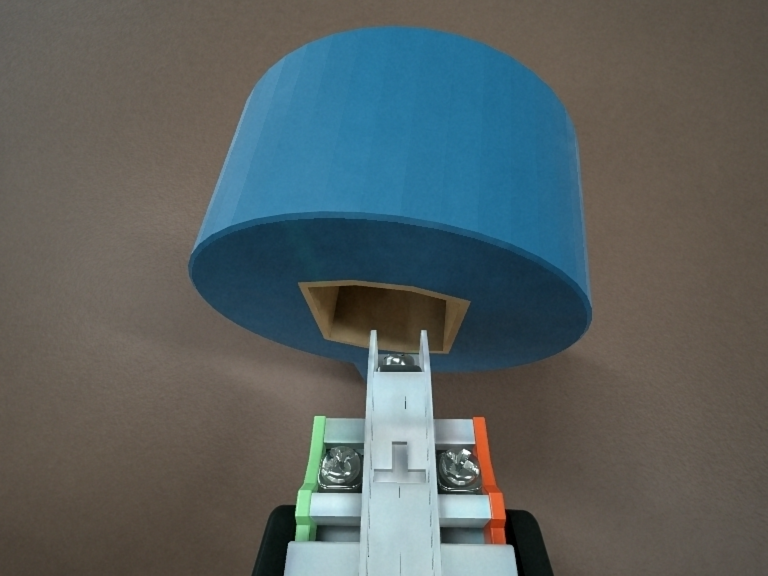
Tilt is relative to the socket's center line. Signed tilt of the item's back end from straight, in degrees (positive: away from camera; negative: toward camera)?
-14°
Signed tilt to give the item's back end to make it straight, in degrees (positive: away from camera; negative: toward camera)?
+14°
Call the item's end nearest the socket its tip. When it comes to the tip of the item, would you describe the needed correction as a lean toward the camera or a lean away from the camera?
Toward
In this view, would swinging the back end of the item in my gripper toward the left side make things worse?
No
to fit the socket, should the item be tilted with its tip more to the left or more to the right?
right
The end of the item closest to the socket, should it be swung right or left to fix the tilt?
It should be swung right.
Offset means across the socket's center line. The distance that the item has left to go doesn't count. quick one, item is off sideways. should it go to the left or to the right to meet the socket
to the left
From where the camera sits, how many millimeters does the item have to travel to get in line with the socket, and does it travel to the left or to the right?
4.5 mm, to the left
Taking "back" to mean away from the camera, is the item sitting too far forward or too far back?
too far forward
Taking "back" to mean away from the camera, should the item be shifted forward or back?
back
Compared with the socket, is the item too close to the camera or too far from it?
Too close
